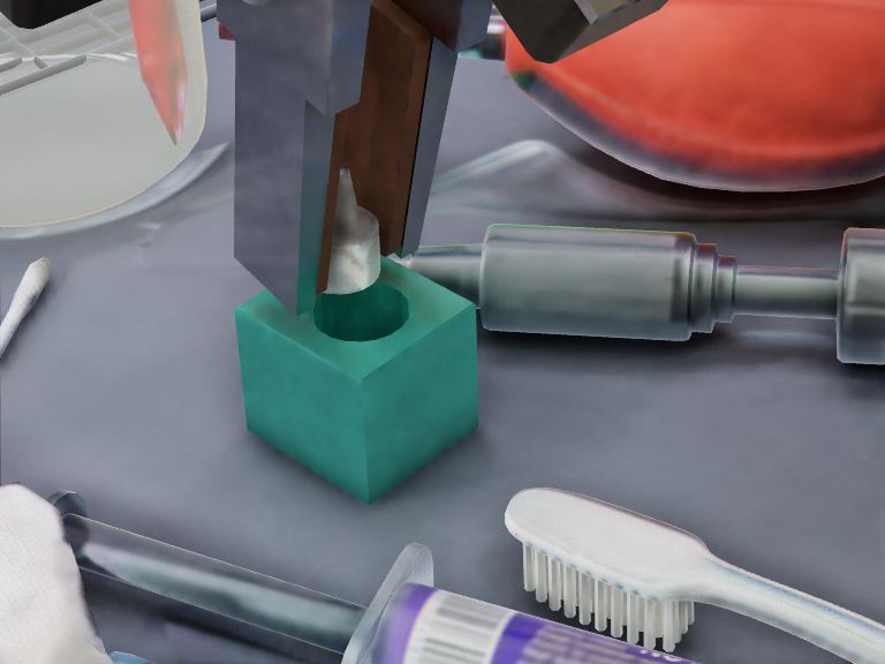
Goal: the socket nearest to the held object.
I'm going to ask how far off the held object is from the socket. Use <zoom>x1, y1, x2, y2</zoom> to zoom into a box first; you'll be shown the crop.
<zoom>210, 160, 450, 400</zoom>
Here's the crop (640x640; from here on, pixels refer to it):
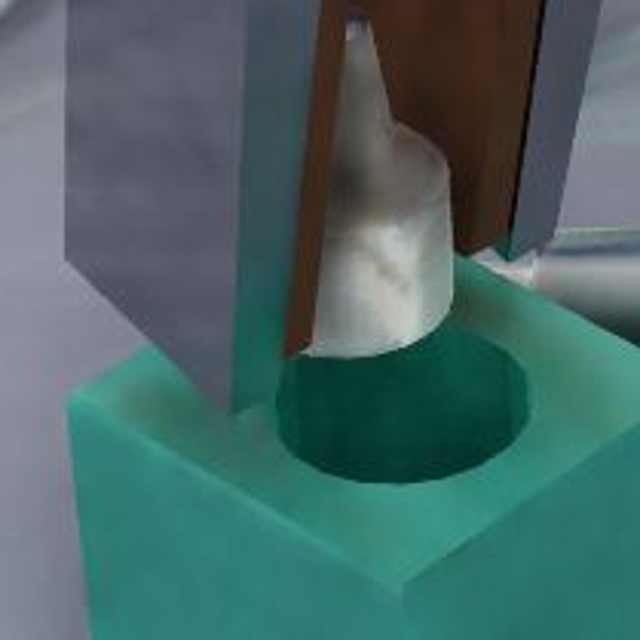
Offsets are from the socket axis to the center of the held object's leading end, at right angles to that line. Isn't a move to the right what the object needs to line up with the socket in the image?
Yes
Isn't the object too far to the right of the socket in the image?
No
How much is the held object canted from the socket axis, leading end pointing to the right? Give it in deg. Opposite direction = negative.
-1
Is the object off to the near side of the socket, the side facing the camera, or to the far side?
far
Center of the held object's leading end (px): (347, 295)
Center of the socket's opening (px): (401, 402)
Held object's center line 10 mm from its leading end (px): (341, 160)
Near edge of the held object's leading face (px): (351, 358)
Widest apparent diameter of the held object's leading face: 210 px
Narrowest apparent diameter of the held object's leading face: 122 px
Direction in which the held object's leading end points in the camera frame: [0.01, 0.80, 0.61]
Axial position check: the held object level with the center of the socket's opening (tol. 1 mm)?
No
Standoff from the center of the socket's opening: 0.6 cm
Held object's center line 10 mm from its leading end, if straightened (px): (338, 160)
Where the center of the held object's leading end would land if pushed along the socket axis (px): (353, 371)
